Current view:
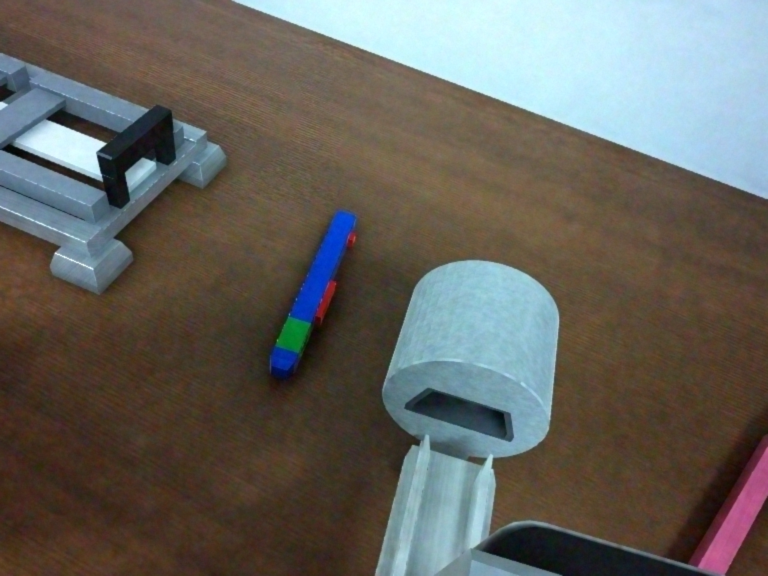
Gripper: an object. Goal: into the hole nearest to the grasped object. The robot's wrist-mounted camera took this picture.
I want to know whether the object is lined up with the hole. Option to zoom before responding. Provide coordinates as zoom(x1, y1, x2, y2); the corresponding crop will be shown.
zoom(320, 296, 600, 576)
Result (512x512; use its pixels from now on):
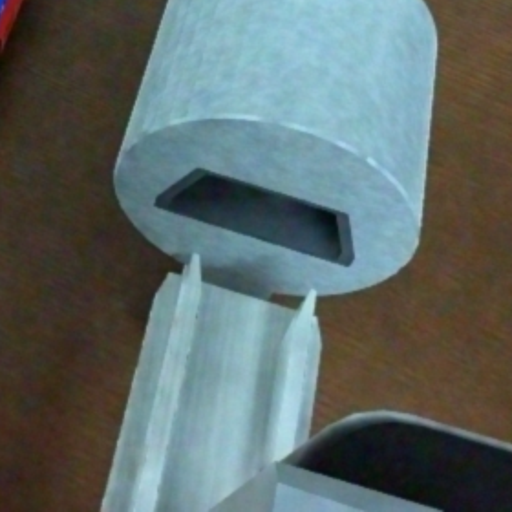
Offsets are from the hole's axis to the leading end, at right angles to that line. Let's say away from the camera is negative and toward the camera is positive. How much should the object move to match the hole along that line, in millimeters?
+3.8 mm
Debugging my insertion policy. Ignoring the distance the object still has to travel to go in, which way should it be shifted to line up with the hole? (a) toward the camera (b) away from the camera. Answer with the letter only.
a
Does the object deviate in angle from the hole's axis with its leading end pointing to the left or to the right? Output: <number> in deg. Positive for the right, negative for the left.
-1
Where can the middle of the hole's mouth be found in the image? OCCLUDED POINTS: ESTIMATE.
(261, 214)
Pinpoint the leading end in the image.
(247, 285)
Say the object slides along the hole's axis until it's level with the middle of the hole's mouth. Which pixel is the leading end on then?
(259, 225)
